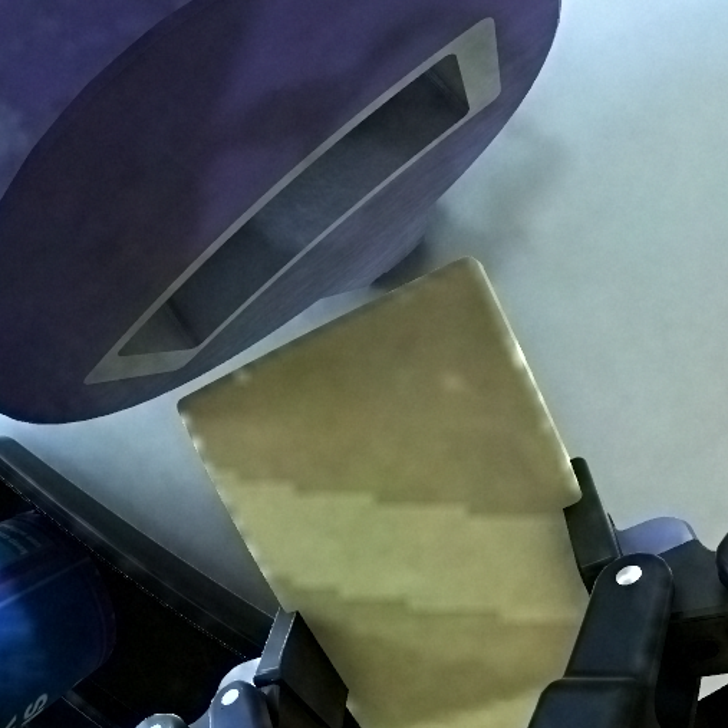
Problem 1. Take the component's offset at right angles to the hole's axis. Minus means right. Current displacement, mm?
7.9 mm
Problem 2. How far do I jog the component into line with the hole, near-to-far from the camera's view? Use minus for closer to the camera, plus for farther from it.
-22.9 mm
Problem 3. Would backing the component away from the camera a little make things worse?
Yes
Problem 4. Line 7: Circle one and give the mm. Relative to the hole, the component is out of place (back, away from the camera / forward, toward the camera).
Back, away from the camera, 22.9 mm
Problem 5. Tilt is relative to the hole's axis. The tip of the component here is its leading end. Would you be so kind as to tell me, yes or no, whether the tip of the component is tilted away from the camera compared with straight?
No
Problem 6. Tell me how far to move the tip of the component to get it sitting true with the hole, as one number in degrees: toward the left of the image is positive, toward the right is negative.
12°
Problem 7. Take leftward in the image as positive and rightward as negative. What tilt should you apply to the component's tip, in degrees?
12°
